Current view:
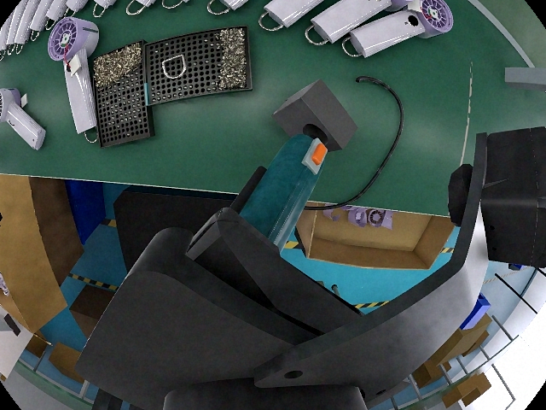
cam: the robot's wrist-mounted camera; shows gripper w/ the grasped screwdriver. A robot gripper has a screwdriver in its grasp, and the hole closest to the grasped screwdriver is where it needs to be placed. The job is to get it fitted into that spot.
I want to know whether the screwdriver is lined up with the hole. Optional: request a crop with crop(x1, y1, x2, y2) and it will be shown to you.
crop(240, 90, 360, 210)
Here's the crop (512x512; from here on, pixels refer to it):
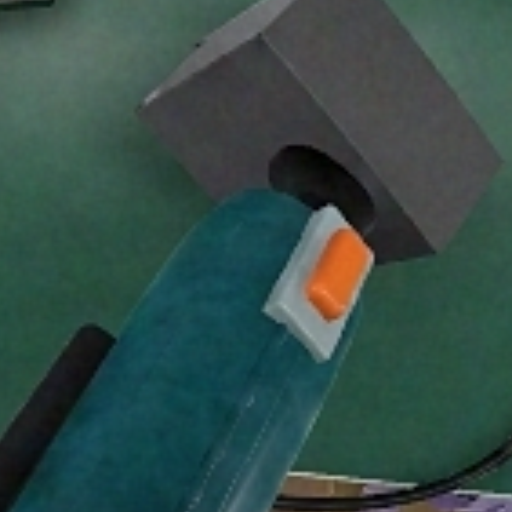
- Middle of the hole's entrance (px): [320, 194]
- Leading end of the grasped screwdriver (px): [310, 207]
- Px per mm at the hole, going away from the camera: 2.5
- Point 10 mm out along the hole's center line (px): [297, 223]
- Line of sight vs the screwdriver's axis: 38°
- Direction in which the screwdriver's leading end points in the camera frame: [0.42, -0.73, 0.53]
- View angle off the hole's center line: 56°
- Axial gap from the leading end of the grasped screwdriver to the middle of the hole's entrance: 4.9 mm
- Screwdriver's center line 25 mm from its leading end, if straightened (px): [247, 284]
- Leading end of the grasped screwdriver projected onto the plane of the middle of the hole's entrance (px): [321, 193]
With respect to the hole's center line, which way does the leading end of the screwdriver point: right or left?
Left
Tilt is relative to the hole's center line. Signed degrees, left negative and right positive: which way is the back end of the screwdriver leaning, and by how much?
+6°
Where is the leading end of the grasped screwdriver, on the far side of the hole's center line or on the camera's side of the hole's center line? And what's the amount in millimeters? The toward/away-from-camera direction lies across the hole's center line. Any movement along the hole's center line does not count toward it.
0.5 mm to the camera's side
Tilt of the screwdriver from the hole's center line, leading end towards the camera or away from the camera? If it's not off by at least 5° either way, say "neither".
Away
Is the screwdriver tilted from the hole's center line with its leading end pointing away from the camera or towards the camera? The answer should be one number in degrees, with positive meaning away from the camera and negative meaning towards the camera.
19
